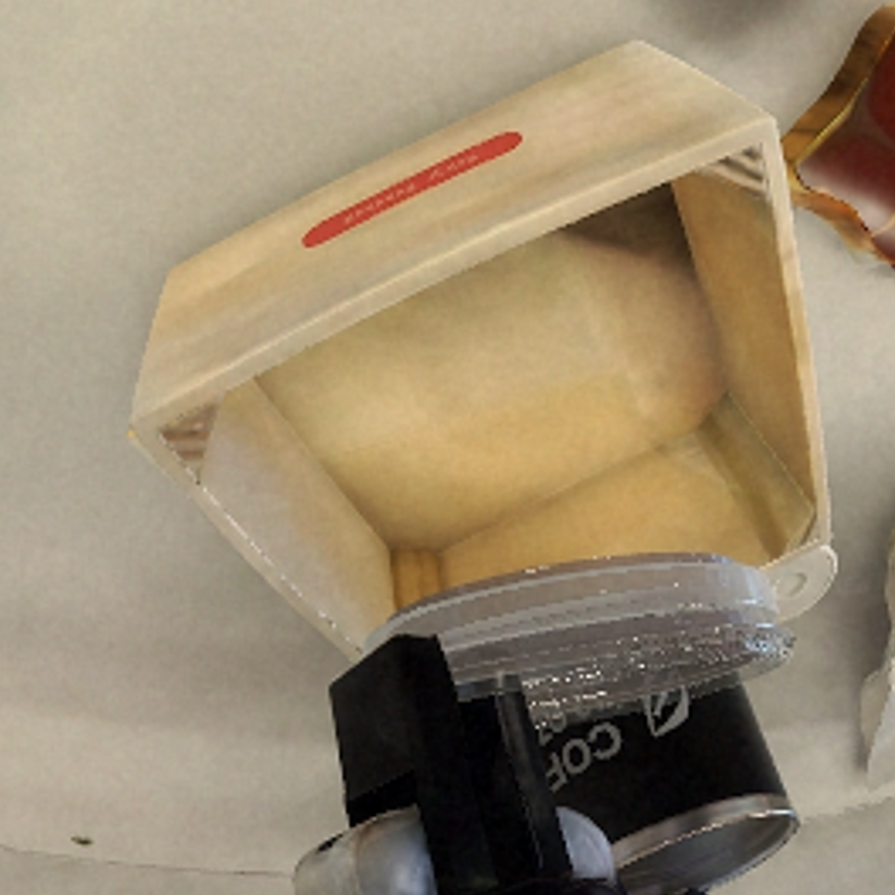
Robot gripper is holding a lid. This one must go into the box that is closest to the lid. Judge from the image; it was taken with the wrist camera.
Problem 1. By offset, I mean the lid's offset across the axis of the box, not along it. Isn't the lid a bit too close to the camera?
Yes
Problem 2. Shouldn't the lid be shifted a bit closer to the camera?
No
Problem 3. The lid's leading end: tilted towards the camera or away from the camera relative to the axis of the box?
Towards
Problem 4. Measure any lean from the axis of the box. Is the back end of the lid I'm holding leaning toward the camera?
No.
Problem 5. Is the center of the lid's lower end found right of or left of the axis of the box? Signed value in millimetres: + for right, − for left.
-7.0
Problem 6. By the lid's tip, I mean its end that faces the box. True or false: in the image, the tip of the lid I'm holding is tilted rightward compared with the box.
True
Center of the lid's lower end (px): [565, 612]
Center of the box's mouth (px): [557, 500]
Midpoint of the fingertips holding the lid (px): [416, 667]
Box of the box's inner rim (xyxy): [153, 141, 820, 716]
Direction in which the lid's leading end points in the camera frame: [-0.15, -0.86, 0.48]
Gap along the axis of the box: 34.2 mm
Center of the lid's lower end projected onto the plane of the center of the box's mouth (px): [520, 492]
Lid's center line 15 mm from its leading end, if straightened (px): [589, 676]
